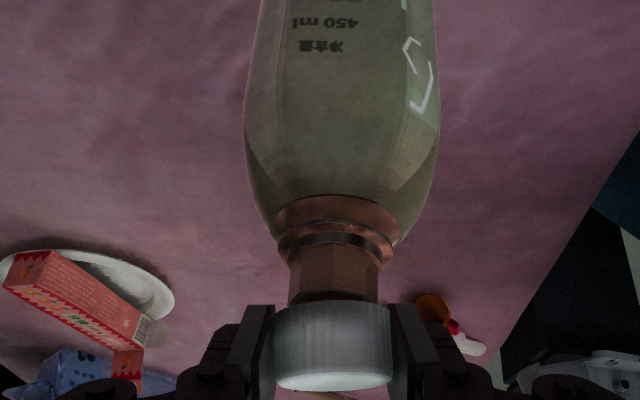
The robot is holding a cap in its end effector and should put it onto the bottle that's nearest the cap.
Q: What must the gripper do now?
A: Swing the cap's tail end 5° left and 9° to the near side, pivoting on its leading end. Shift the cap 7.0 mm to the far side. Then push it straight on.
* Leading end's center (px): (332, 315)
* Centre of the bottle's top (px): (332, 307)
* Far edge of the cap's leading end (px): (330, 328)
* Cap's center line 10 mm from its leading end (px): (333, 356)
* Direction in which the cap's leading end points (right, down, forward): [-0.03, -0.91, 0.42]
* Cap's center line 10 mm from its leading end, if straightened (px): (330, 354)
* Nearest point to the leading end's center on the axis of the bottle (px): (331, 326)
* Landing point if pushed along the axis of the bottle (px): (333, 296)
